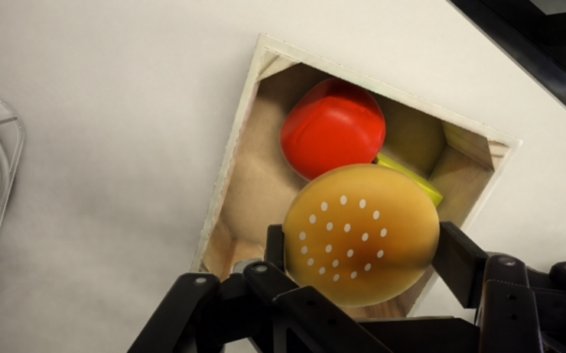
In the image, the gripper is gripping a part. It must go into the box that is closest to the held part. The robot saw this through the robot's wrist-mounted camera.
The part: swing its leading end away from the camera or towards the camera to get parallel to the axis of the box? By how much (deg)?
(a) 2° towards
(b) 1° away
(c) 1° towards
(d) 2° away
d
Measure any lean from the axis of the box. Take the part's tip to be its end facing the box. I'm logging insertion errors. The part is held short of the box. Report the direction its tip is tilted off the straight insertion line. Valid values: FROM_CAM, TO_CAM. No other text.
TO_CAM
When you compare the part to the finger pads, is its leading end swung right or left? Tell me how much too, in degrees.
Right, 1°
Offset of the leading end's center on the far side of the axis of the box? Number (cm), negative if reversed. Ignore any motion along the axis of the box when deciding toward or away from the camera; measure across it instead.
-0.2
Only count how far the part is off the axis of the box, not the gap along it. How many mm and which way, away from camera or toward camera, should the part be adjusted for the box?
2 mm away from the camera.
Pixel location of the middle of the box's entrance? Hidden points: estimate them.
x=342, y=218
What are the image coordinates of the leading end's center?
x=357, y=234
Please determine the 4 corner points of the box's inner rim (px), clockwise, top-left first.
x=264, y=46, x=511, y=147, x=394, y=335, x=194, y=280
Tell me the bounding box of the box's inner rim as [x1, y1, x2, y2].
[194, 46, 511, 335]
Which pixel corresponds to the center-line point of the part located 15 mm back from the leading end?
x=363, y=252
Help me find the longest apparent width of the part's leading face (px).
152 px
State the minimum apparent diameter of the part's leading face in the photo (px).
129 px
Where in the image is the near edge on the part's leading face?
x=335, y=167
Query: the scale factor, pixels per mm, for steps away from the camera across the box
1.7
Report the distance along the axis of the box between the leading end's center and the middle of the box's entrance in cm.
2.4 cm
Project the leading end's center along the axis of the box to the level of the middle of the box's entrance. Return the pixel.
x=349, y=212
